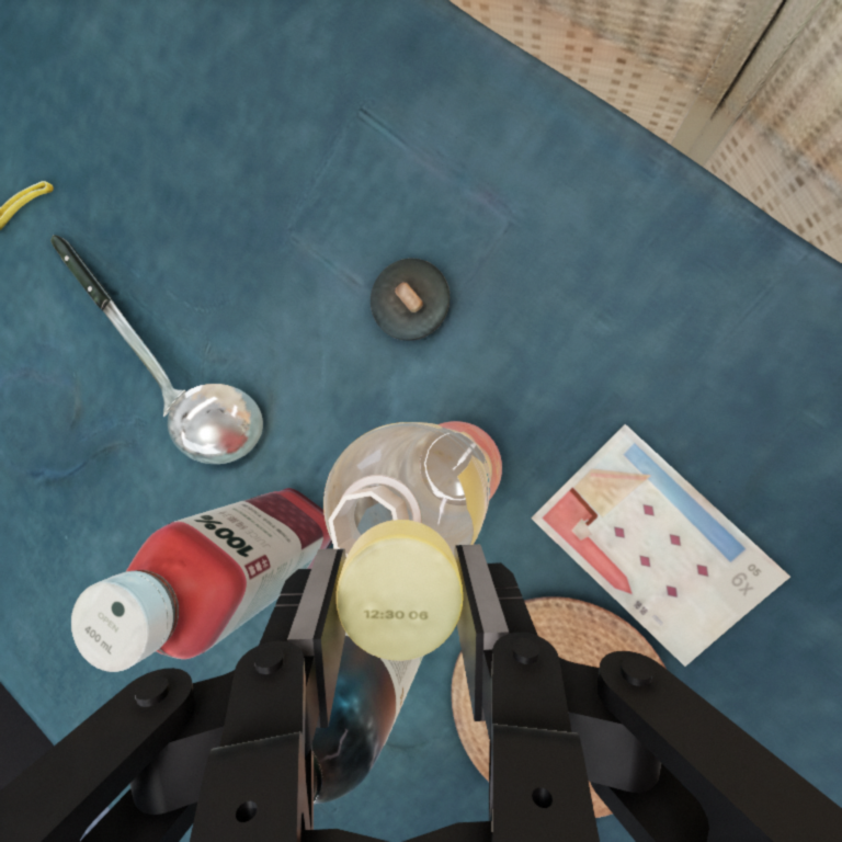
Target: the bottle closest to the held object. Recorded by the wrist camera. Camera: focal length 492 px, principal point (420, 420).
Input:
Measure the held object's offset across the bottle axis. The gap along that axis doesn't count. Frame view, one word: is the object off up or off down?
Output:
down

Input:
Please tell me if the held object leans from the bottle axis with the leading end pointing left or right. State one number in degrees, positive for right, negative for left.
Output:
-14

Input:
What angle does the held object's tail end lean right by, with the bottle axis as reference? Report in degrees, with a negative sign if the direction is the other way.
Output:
14

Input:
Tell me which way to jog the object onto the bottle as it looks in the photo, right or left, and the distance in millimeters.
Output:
Left, 19 millimeters

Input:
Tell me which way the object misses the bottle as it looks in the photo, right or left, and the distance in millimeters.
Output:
Right, 19 millimeters
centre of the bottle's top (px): (364, 529)
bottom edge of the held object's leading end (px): (400, 630)
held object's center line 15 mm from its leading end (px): (400, 596)
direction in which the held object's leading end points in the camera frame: [-0.03, -0.03, 1.00]
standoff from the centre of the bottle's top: 24 mm
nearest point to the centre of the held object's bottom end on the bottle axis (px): (335, 549)
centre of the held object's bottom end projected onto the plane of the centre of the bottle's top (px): (420, 550)
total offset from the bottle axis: 19 mm
